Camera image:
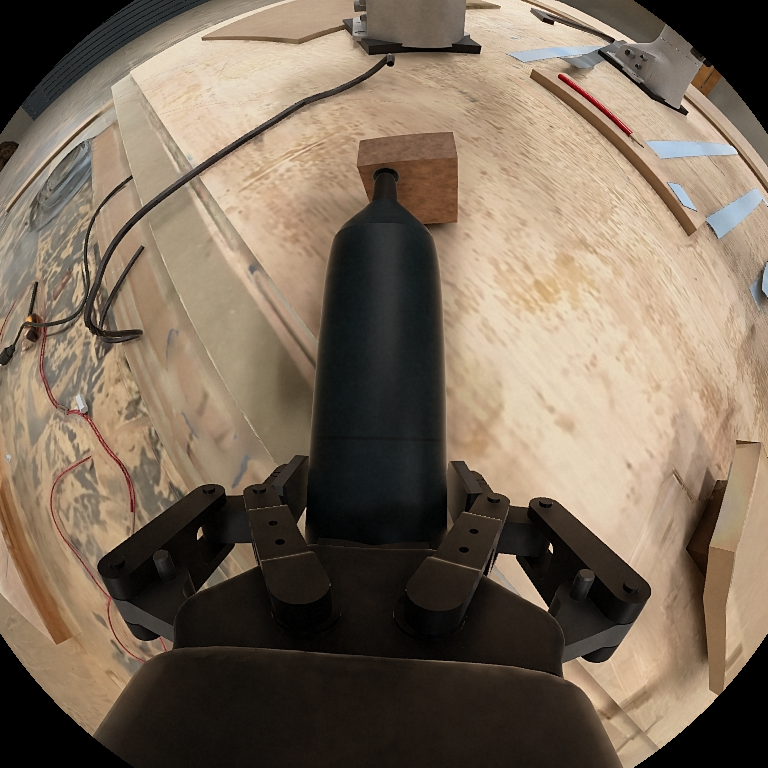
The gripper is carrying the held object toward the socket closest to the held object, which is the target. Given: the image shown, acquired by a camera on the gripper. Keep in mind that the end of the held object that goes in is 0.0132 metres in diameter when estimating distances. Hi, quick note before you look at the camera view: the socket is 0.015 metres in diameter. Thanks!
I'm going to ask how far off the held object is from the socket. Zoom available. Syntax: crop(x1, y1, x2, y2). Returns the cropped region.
crop(330, 130, 430, 230)
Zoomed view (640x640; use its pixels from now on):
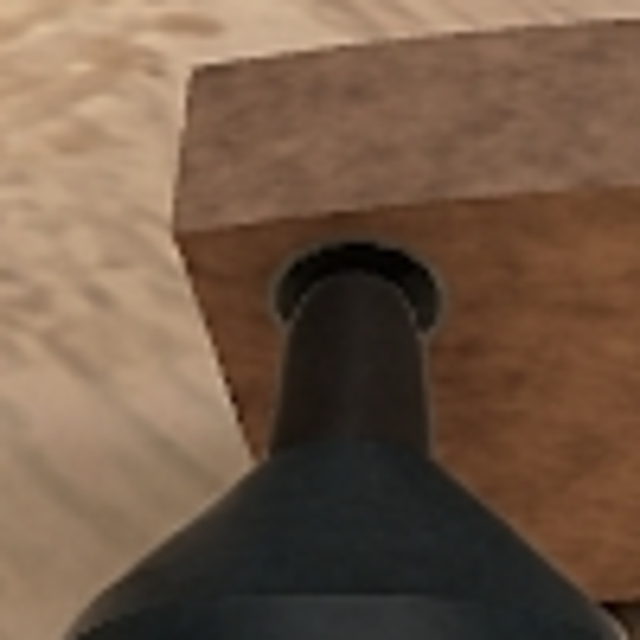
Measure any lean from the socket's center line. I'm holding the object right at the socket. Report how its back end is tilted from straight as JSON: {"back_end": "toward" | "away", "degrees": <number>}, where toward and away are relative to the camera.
{"back_end": "toward", "degrees": 4}
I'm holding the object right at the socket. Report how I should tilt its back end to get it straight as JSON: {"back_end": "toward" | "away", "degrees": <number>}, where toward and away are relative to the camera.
{"back_end": "away", "degrees": 4}
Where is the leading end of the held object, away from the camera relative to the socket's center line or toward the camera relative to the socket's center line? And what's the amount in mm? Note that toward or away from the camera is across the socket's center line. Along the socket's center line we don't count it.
toward, 1.7 mm
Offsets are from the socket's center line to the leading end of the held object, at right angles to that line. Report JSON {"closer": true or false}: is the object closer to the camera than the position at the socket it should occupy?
{"closer": true}
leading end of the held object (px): (355, 312)
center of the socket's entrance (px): (358, 301)
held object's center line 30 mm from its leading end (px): (348, 536)
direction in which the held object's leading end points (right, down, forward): [0.02, -0.97, 0.24]
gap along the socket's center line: 3.4 mm
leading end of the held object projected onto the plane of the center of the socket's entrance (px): (355, 288)
